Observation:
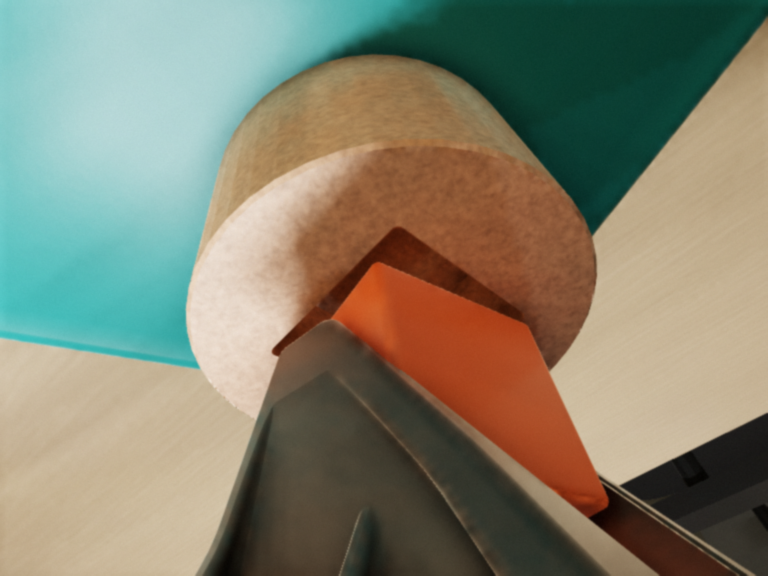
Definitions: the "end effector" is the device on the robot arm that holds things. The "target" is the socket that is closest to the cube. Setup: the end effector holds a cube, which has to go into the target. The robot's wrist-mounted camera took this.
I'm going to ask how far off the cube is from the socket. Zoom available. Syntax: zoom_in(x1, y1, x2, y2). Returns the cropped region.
zoom_in(150, 100, 580, 530)
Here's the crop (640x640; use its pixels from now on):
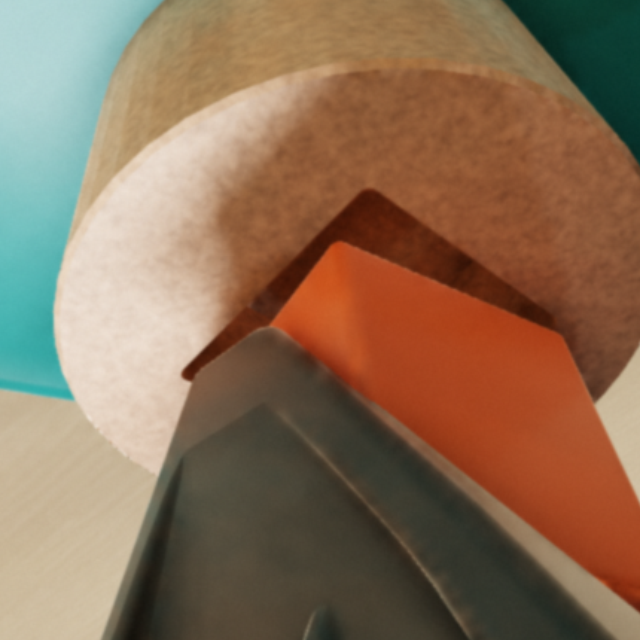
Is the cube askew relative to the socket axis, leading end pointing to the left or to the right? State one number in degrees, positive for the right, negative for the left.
1
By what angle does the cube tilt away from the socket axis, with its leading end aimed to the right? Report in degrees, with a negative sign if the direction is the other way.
1
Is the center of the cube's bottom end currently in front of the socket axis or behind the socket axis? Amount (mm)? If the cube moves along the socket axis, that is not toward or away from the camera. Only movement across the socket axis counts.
2.0 mm behind
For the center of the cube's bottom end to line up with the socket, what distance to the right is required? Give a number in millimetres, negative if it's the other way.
0.4
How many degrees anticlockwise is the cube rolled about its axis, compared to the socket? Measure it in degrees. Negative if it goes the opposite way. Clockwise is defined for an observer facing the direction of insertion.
9
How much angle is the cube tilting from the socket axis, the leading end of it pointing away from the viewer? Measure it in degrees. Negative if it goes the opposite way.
-2
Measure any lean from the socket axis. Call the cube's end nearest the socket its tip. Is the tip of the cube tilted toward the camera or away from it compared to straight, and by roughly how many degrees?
Toward the camera, 2°
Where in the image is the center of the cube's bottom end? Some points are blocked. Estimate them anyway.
(374, 377)
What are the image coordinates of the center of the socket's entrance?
(372, 348)
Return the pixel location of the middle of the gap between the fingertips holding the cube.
(349, 404)
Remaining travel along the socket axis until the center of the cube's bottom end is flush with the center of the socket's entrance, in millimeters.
2.5 mm
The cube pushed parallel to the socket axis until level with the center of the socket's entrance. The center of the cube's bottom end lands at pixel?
(371, 360)
